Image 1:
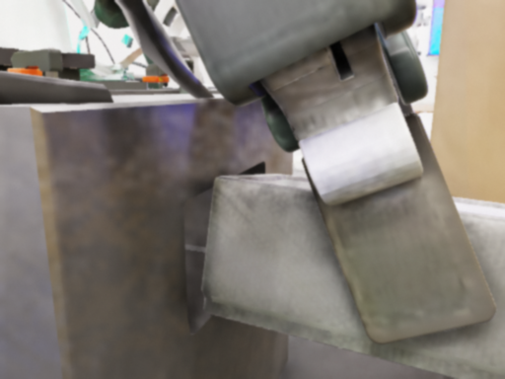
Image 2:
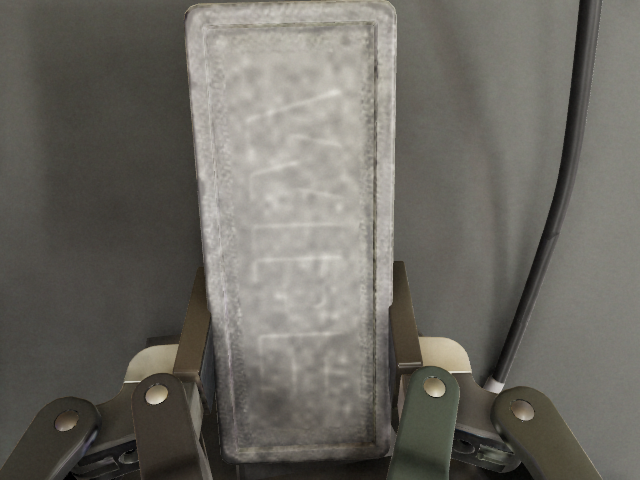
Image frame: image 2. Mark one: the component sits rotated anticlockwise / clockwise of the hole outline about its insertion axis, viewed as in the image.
clockwise
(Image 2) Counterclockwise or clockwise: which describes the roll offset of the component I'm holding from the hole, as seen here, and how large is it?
Clockwise, 11°.
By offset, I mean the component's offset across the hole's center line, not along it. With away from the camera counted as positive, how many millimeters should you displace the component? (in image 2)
1.6 mm
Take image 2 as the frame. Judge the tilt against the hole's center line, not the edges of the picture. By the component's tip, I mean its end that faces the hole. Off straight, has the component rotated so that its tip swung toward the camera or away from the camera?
Toward the camera
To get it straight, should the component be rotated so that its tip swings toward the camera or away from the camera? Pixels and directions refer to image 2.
Away from the camera
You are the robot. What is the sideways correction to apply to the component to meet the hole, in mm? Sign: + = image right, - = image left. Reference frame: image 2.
+2.4 mm
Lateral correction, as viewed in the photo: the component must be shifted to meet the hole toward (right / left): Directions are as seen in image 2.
Right
